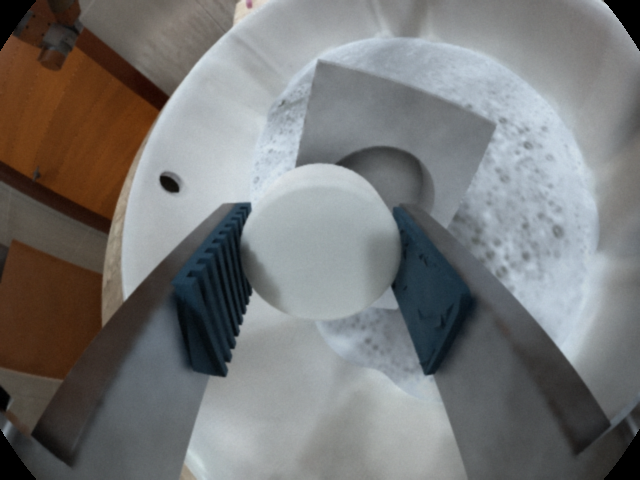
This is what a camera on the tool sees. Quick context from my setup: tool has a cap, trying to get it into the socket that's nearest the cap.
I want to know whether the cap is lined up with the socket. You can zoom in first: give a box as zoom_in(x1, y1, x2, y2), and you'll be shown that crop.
zoom_in(140, 60, 460, 380)
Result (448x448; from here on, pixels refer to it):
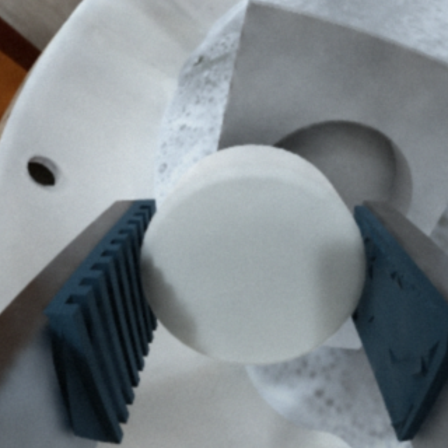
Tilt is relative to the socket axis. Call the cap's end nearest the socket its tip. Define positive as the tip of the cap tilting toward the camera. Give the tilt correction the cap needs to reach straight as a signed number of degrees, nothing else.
12
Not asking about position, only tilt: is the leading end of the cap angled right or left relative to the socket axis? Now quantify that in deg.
3° left
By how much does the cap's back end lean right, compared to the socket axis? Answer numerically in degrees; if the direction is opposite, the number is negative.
+3
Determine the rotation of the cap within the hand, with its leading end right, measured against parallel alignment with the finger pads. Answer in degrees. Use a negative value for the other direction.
+1
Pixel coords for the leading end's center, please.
[253, 236]
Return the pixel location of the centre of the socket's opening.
[333, 201]
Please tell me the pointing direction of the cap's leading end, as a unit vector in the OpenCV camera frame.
[0.00, -0.43, 0.90]
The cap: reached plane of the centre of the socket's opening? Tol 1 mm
no
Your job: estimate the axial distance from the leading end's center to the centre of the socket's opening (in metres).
0.0107
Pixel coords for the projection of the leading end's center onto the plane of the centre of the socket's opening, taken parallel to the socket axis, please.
[253, 210]
